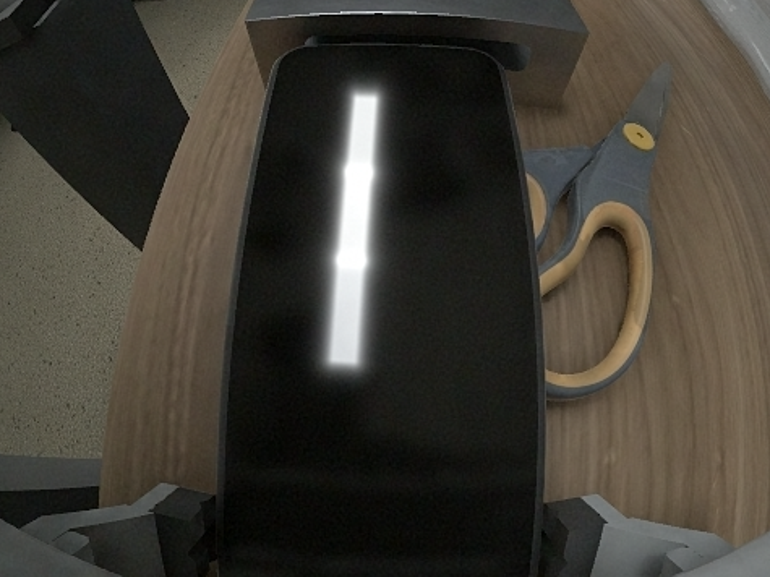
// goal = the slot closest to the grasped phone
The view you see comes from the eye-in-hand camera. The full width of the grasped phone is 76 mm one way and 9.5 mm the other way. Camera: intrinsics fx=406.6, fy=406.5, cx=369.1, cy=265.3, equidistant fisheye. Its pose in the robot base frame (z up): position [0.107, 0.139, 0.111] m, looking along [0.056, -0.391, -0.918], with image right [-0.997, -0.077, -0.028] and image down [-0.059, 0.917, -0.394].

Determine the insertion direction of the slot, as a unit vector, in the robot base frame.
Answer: [0.05, -1.00, 0.00]
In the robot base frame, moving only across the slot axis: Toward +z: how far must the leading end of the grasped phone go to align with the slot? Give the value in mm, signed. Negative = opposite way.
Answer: -2.2
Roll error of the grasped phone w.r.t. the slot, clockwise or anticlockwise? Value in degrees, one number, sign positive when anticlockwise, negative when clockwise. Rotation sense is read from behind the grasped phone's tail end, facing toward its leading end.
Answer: 0
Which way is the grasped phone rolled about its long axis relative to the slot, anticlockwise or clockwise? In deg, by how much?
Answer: 0°
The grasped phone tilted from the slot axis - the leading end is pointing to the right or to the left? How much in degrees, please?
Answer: 0°
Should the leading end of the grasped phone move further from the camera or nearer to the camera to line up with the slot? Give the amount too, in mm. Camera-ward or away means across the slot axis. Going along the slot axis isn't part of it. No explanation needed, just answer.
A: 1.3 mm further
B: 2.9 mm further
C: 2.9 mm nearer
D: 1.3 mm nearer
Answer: B
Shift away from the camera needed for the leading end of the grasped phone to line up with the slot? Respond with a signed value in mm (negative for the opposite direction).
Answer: 2.9
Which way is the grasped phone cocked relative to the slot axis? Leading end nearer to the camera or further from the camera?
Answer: Nearer
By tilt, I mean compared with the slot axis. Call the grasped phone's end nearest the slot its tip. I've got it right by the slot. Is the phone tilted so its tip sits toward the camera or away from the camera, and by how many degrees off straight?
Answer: Tip toward the camera, 5°
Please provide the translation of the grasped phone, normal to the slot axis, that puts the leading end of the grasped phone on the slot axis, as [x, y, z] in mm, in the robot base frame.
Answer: [-10.6, -0.5, -2.2]
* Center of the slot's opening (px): [419, 50]
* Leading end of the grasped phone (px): [389, 50]
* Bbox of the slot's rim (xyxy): [306, 34, 530, 69]
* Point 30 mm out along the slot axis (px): [424, 108]
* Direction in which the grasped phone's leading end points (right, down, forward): [0.03, -0.95, 0.32]
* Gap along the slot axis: 3.4 mm
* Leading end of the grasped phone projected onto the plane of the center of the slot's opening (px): [389, 44]
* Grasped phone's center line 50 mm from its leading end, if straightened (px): [388, 164]
